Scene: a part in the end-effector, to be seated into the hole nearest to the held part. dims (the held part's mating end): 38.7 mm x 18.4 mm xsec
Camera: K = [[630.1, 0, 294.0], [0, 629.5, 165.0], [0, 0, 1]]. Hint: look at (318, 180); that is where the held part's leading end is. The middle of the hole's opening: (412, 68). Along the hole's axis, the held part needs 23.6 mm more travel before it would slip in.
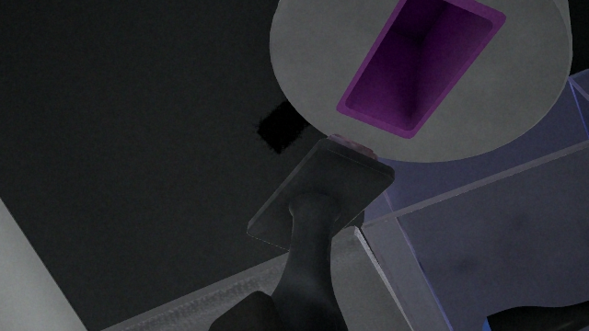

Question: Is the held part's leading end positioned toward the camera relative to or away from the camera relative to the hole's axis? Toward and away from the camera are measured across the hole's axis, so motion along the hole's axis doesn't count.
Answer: away
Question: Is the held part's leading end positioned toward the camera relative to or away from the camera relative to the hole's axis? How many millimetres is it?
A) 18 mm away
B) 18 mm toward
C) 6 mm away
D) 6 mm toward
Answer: A
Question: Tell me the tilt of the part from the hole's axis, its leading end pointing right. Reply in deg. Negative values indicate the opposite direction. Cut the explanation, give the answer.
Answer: -4.9
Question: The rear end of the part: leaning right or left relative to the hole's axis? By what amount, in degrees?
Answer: 4.9° right
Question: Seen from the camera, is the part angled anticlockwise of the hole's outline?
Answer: No
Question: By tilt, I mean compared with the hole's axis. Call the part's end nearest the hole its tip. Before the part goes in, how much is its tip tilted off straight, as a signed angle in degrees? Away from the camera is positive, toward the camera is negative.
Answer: +1.7°
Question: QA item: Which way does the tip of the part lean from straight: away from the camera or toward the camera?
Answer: The tip leans 1.7° away from the camera.
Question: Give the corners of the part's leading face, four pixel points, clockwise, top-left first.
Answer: (331, 129), (380, 151), (307, 223), (264, 206)
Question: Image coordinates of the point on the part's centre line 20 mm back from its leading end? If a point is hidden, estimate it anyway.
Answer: (310, 252)
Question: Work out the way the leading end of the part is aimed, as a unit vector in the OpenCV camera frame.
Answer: [0.12, -0.75, 0.65]
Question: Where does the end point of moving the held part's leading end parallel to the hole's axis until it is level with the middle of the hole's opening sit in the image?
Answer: (334, 110)
